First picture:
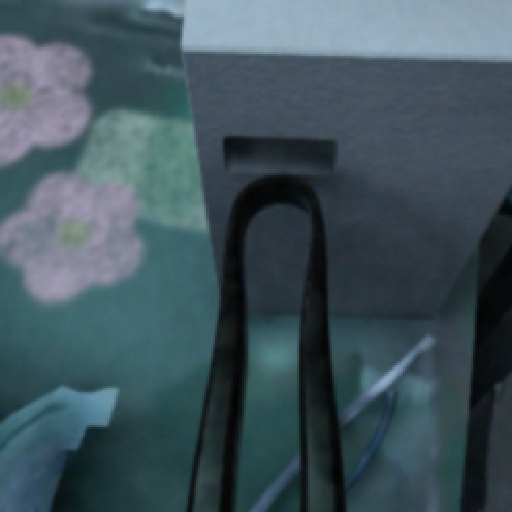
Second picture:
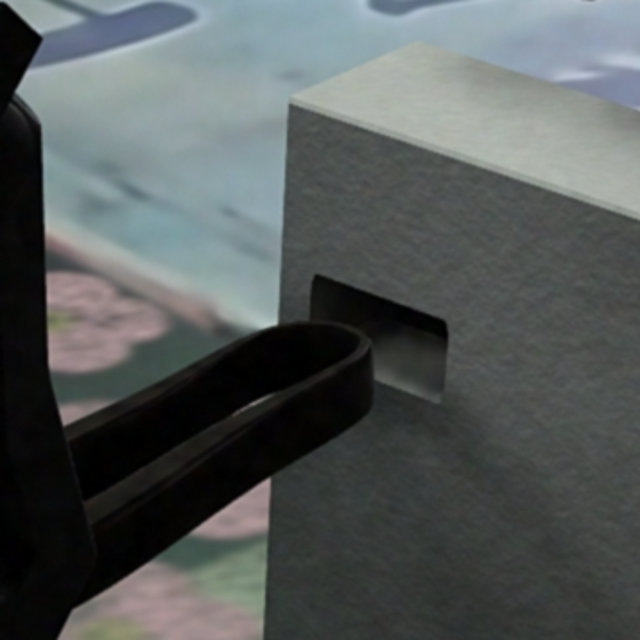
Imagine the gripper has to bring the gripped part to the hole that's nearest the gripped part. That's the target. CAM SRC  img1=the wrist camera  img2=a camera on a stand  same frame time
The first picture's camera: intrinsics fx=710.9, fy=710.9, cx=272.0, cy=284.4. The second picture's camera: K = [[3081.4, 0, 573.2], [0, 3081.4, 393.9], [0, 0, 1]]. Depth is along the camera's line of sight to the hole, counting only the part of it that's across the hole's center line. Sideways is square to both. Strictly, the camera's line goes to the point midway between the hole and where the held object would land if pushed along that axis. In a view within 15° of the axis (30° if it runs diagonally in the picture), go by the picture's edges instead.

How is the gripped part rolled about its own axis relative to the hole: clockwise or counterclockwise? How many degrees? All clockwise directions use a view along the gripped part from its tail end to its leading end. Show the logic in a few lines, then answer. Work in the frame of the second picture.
Across its leading end, its midline runs from [345, 322] to [348, 384]
Matched to the hole, that would run from [348, 323] to [345, 383]
So it's rolled about 7° counterclockwise
So: counterclockwise, 7°
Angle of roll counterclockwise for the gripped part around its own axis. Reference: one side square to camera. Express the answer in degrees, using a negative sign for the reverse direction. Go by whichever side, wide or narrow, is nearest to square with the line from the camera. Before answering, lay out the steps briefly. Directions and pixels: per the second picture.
Across its leading end, its midline runs from [345, 322] to [348, 384]
Square to the camera, that would run from [330, 324] to [363, 383]
So it's rolled about 34° clockwise
So: -34
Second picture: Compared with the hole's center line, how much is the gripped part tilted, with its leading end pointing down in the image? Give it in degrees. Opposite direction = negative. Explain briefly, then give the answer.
Leading end at [346, 353]
30 mm back along its center line: [194, 439]
If it were straight, that would be at [194, 438]
The difference has a component of 0.7 px down in the image
At about 8.58 px/mm, that's 0.7 / 8.58 = 0.1 mm
Its tail end leans asin(0.1 / 30) = 0° that way
So: 0
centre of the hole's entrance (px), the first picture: [279, 156]
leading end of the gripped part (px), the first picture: [278, 185]
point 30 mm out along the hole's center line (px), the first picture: [274, 302]
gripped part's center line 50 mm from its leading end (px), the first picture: [269, 457]
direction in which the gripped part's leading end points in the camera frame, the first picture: [0.03, -0.91, 0.41]
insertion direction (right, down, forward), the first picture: [0.03, -0.91, 0.41]
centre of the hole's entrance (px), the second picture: [377, 338]
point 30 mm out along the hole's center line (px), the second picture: [228, 421]
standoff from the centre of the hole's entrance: 6.5 mm
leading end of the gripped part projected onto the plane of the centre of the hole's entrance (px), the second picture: [377, 336]
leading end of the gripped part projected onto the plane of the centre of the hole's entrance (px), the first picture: [279, 156]
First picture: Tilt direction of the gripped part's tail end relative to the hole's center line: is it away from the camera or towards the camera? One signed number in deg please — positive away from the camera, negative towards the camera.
0
